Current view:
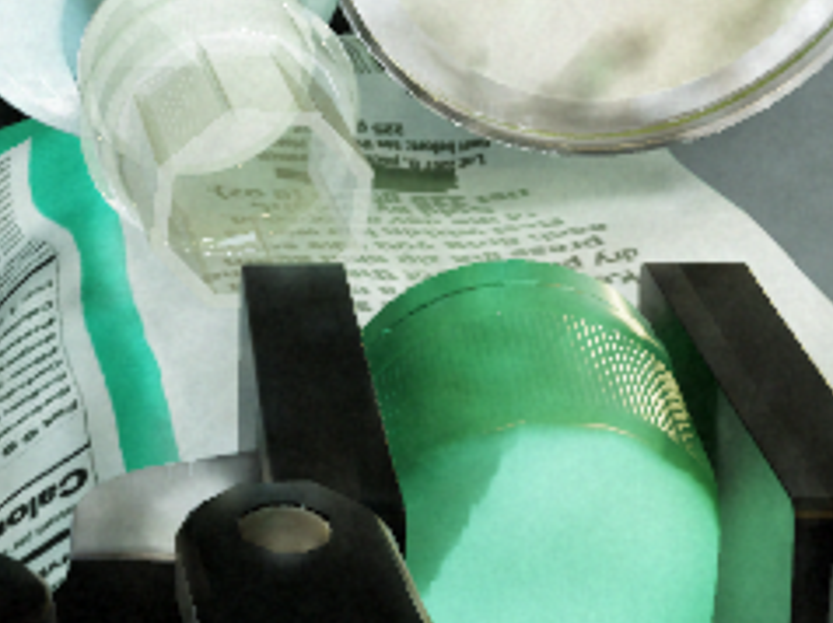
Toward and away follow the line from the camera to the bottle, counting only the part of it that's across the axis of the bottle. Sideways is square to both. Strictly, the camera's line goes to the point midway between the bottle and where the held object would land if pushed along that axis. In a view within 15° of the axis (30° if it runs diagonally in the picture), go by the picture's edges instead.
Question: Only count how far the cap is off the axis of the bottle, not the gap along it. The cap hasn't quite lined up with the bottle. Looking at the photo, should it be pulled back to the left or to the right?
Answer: It should be pulled back to the left.
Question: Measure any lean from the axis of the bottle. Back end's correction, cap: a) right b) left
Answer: a
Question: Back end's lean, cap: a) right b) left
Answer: b
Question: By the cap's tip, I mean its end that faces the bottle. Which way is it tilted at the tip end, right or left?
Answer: right
